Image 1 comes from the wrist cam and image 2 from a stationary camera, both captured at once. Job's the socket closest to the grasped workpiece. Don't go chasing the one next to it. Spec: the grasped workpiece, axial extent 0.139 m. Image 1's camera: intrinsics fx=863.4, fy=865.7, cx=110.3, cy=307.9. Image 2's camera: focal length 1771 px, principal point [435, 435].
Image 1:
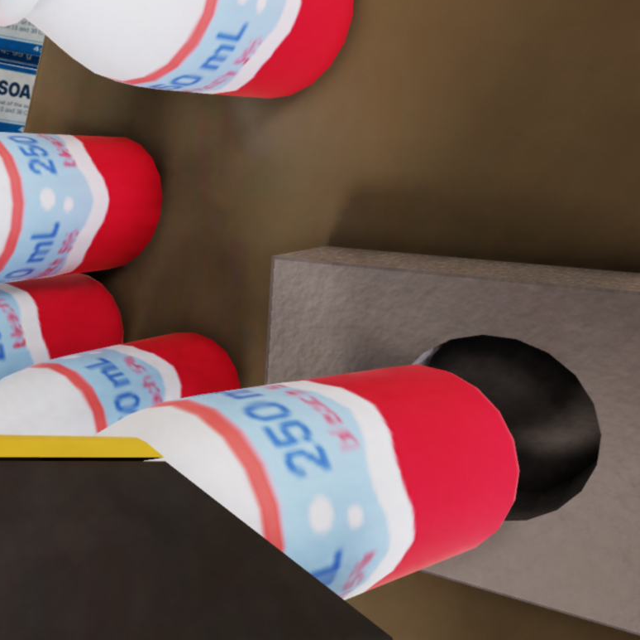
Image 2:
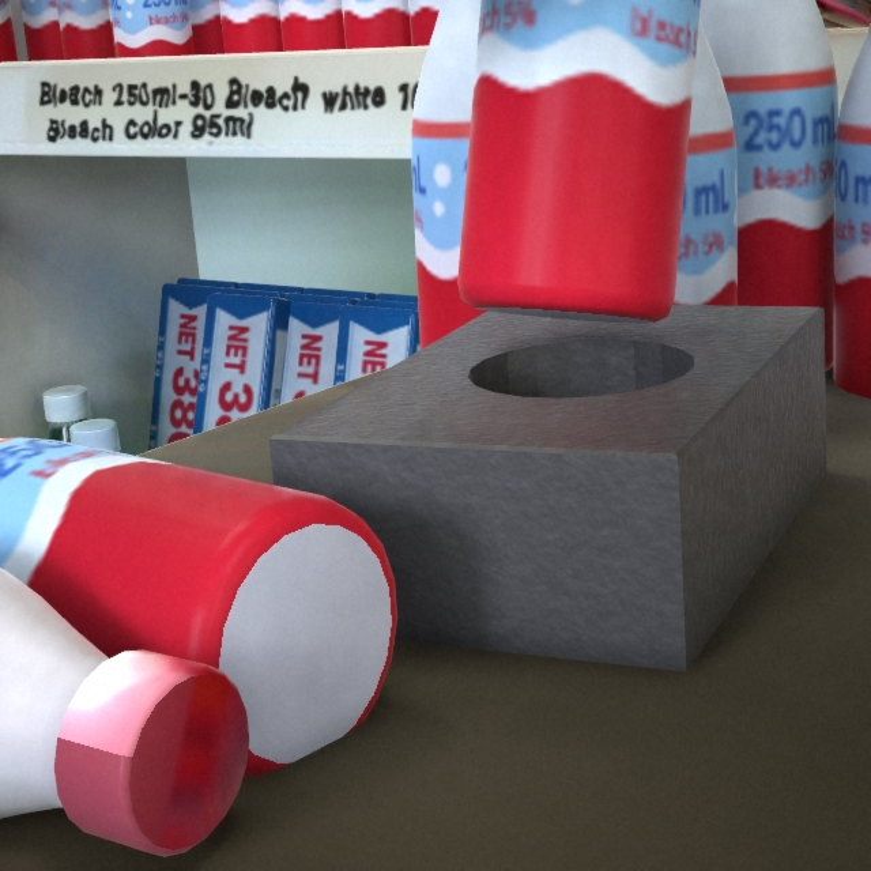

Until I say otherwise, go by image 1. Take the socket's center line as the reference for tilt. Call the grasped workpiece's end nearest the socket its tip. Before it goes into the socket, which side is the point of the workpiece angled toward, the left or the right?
It's angled toward the right.

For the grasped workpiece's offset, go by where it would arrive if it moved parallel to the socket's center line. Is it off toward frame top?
No

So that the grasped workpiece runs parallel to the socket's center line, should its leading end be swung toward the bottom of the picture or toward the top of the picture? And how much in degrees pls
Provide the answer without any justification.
3.1 deg up

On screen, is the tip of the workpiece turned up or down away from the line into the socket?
down

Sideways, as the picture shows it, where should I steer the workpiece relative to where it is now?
Further right
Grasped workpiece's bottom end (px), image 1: [431, 455]
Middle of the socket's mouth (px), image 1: [488, 428]
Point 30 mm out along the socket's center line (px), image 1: [455, 462]
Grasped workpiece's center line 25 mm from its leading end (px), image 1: [368, 471]
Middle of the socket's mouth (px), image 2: [581, 367]
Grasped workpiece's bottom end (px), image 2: [564, 315]
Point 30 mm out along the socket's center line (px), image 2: [572, 220]
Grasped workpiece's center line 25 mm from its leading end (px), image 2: [574, 195]
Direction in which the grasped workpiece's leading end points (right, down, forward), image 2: [-0.08, 1.00, 0.03]
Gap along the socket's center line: 8.3 mm
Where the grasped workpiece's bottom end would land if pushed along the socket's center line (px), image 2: [566, 353]
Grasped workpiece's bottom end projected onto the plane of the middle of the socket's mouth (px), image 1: [440, 446]

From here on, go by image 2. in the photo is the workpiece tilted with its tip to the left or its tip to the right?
left

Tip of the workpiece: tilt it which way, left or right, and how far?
8.1° to the right

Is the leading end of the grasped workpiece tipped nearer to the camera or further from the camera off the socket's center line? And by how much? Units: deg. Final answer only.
14.6 deg nearer

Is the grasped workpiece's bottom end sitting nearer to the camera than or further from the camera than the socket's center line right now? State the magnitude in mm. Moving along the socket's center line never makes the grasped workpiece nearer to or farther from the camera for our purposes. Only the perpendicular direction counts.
12.4 mm further

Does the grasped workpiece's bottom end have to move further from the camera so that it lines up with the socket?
No
